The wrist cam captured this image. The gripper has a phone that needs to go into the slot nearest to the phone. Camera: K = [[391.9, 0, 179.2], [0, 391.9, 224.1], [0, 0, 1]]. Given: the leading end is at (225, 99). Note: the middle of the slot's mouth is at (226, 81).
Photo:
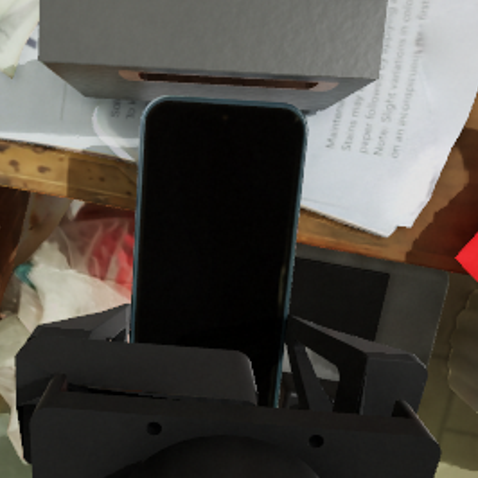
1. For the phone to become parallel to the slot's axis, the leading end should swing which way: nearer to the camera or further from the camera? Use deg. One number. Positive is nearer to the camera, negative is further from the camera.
-2
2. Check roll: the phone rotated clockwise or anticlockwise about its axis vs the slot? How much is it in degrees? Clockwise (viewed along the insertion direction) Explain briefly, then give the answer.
Across its leading end, its midline runs from (158, 95) to (292, 103)
Matched to the slot, that would run from (158, 95) to (293, 103)
So it's rolled about 1° clockwise
Final answer: clockwise, 1 degree
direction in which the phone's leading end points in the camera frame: [0.06, -0.99, -0.14]
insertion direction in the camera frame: [0.06, -0.99, -0.10]
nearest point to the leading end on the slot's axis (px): (225, 99)
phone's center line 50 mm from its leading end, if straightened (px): (217, 202)
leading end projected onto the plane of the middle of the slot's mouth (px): (226, 81)
